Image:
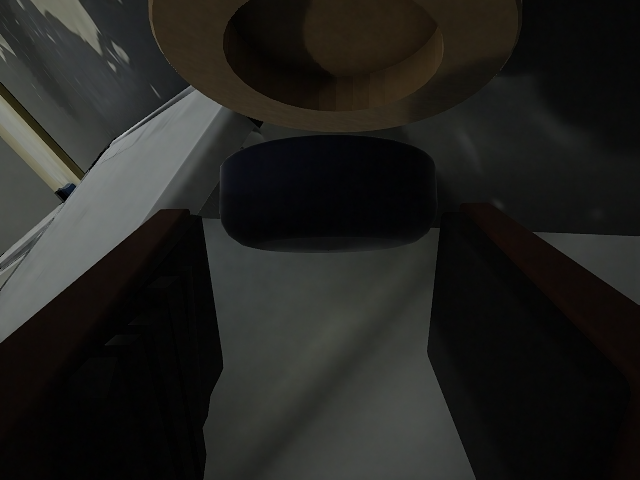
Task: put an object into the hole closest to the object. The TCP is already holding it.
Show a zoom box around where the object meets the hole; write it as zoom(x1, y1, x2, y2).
zoom(120, 0, 490, 370)
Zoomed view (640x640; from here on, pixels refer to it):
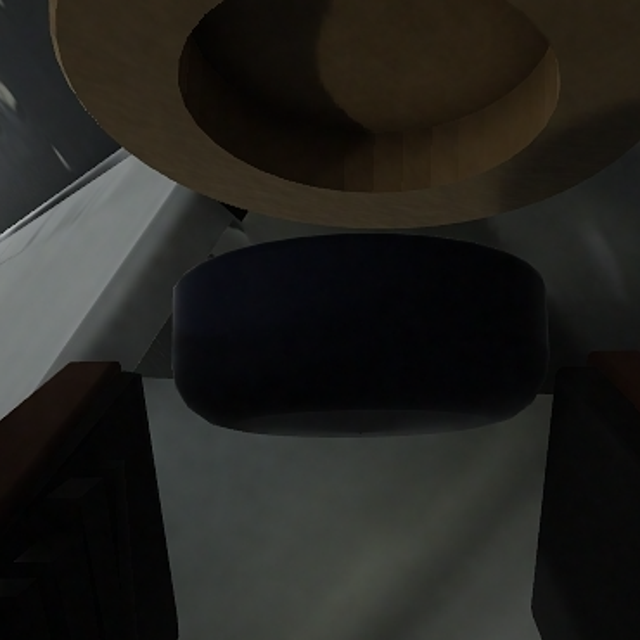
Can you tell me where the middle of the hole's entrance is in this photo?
(367, 106)
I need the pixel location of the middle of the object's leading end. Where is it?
(358, 295)
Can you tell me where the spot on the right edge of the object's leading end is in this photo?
(539, 292)
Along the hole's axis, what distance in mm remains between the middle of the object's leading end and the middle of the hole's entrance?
18.2 mm
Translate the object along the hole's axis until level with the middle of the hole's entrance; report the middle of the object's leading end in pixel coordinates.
(365, 117)
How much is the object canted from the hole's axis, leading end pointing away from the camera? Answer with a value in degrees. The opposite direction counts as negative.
-3
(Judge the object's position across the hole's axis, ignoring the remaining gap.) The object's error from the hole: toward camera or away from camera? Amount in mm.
Away from camera, 1.9 mm.
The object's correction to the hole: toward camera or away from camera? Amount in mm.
Toward camera, 1.9 mm.
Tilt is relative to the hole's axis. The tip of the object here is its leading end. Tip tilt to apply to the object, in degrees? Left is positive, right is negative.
-3°
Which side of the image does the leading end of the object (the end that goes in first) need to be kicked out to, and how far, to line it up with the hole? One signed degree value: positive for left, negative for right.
-3°
